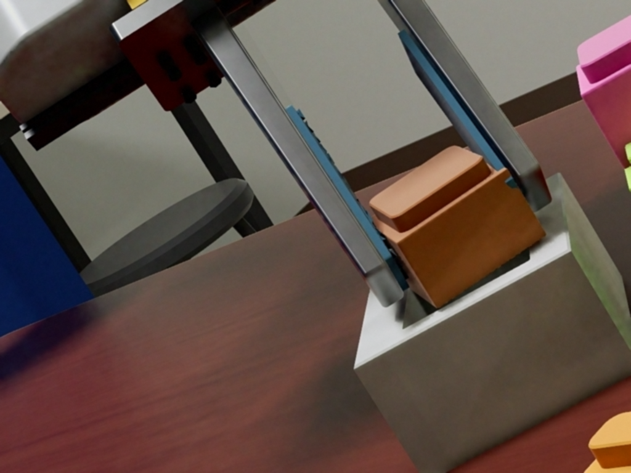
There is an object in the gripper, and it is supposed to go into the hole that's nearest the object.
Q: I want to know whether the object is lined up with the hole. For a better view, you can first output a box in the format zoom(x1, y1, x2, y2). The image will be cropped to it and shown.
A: zoom(350, 100, 630, 380)
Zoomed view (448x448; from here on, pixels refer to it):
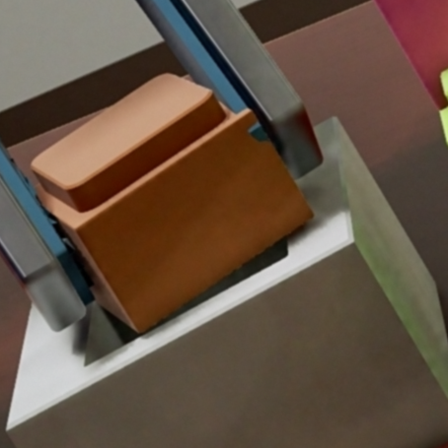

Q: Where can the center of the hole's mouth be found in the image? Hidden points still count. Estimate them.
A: [186, 277]

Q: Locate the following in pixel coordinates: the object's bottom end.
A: [196, 256]

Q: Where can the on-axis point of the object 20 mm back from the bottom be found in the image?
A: [130, 148]

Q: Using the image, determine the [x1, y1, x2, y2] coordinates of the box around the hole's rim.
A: [83, 191, 288, 367]

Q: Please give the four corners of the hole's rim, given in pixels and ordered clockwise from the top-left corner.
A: [93, 296], [284, 191], [288, 256], [83, 367]

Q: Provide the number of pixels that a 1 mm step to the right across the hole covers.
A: 6.5

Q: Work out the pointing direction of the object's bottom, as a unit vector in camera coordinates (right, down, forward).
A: [0.52, 0.82, 0.26]

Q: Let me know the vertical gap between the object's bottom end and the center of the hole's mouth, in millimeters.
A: 2 mm

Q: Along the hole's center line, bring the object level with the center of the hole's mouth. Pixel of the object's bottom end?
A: [203, 267]

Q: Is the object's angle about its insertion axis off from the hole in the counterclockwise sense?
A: Yes.

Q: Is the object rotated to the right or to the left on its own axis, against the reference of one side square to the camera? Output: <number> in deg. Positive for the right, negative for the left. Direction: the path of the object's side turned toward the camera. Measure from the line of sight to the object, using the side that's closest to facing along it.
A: 9

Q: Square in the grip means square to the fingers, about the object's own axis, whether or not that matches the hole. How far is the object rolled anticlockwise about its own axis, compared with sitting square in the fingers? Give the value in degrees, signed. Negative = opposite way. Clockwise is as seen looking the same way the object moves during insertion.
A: 5

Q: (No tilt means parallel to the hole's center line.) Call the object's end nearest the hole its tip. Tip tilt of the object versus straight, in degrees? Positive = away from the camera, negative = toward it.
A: +4°

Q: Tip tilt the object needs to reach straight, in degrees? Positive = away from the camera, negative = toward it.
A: -4°
